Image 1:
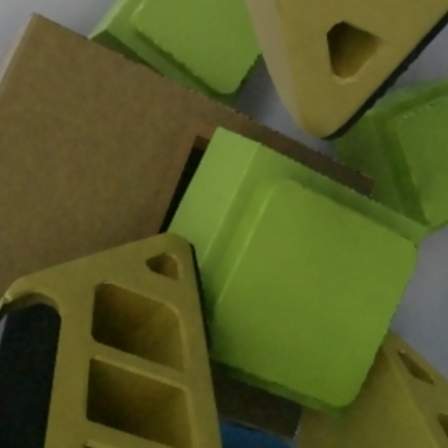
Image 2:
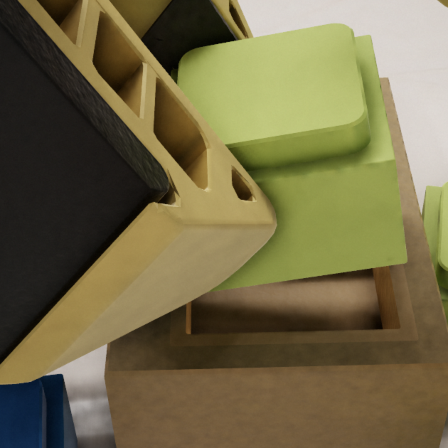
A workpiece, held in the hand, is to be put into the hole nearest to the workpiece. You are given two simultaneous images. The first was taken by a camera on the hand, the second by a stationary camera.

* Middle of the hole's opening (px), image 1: [240, 250]
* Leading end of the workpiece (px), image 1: [255, 247]
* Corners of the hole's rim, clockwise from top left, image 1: [197, 134], [337, 200], [283, 365], [128, 307]
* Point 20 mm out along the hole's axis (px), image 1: [293, 265]
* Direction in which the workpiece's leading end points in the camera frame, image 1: [-0.28, -0.04, 0.96]
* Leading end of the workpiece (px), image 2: [293, 208]
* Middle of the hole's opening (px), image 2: [287, 256]
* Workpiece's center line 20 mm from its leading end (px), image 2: [270, 104]
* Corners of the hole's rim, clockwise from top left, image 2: [189, 193], [374, 189], [400, 328], [185, 334]
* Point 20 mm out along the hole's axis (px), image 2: [290, 159]
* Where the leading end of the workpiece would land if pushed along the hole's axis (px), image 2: [292, 248]
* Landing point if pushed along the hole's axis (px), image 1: [234, 242]
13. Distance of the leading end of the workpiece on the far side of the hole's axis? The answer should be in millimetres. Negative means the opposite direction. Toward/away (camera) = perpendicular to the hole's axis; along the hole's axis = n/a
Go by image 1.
-1.6
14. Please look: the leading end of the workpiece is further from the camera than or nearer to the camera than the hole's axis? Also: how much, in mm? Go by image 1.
Nearer, 1.6 mm
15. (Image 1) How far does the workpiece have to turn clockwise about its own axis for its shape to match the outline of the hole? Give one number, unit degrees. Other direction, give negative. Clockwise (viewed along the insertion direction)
-1.1
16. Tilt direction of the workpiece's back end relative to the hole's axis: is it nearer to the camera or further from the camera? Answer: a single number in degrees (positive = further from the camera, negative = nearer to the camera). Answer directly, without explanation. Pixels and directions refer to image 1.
-2.4
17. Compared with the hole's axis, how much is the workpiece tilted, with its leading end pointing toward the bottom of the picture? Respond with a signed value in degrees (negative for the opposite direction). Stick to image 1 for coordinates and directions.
-10.8
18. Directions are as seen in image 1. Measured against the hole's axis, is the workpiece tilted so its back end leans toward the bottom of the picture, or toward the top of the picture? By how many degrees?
Down, 10.8°
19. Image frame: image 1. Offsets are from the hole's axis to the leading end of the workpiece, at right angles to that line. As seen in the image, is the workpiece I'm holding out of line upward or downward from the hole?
upward
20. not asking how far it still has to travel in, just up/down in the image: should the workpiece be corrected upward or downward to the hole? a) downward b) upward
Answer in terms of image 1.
a
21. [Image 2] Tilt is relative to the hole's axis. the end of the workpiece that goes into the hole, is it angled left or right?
right
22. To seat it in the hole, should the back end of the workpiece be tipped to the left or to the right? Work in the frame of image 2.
right
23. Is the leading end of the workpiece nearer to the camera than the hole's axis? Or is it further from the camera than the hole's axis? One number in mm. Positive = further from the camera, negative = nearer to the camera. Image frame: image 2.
1.8
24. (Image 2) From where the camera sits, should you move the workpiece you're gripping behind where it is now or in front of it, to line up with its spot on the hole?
In front
